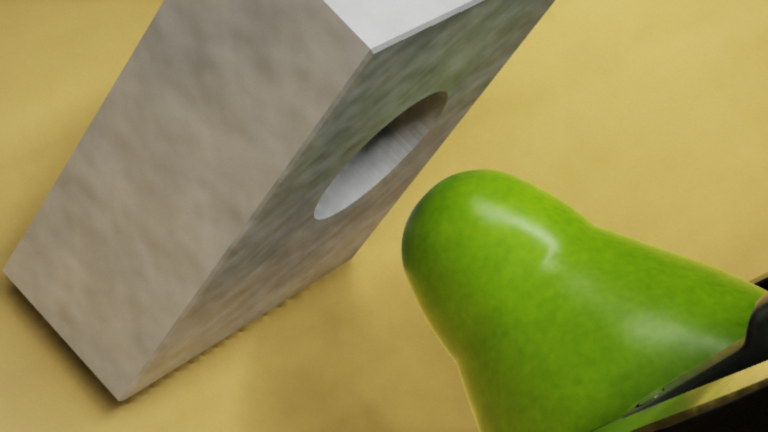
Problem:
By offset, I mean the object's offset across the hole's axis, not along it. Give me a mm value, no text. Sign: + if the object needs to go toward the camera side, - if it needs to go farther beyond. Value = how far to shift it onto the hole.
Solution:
-2.0

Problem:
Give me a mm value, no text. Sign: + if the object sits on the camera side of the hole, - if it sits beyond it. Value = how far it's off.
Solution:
2.0

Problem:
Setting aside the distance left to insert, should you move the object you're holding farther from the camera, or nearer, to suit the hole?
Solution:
Farther

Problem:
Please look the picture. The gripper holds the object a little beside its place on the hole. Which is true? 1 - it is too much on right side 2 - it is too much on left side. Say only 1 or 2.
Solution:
1
